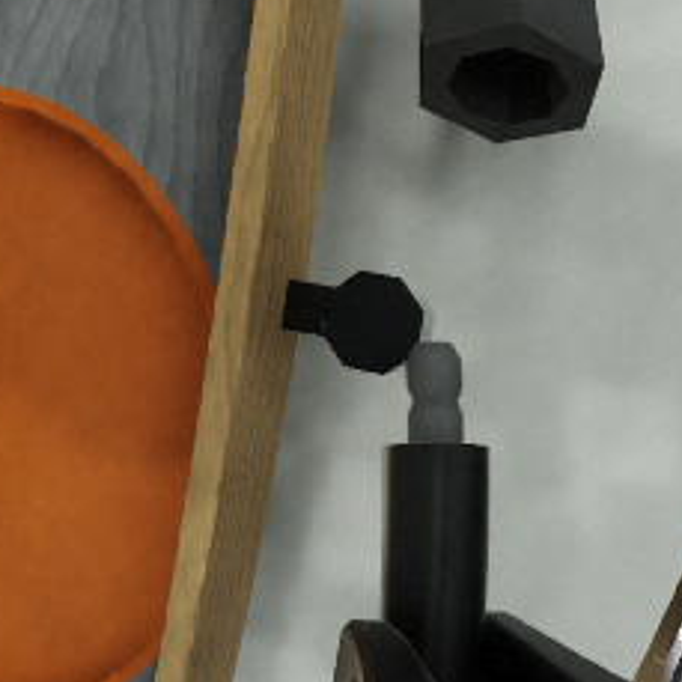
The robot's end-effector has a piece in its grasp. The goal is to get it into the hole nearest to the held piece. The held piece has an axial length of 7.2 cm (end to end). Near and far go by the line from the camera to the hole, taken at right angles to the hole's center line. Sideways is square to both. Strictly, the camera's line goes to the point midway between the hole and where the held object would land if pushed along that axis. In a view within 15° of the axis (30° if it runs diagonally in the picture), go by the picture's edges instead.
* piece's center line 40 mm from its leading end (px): (431,633)
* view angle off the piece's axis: 81°
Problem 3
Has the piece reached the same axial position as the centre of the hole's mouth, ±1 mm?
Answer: no
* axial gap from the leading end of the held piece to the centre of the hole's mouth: 42.5 mm
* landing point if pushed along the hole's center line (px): (443,98)
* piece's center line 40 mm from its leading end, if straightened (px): (398,634)
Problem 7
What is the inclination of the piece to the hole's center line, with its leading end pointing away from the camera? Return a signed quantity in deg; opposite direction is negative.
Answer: -13
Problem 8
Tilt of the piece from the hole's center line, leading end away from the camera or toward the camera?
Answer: toward
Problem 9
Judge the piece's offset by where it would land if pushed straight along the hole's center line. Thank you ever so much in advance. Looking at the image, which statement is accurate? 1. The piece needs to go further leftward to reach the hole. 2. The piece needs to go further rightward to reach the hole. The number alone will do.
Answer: 2
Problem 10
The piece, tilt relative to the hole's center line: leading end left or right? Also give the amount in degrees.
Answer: left, 6°
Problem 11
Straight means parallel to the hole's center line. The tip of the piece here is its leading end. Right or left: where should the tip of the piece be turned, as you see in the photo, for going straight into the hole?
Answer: right
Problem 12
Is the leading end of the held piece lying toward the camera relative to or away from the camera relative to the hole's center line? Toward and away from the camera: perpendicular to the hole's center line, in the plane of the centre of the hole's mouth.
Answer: away
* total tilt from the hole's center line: 14°
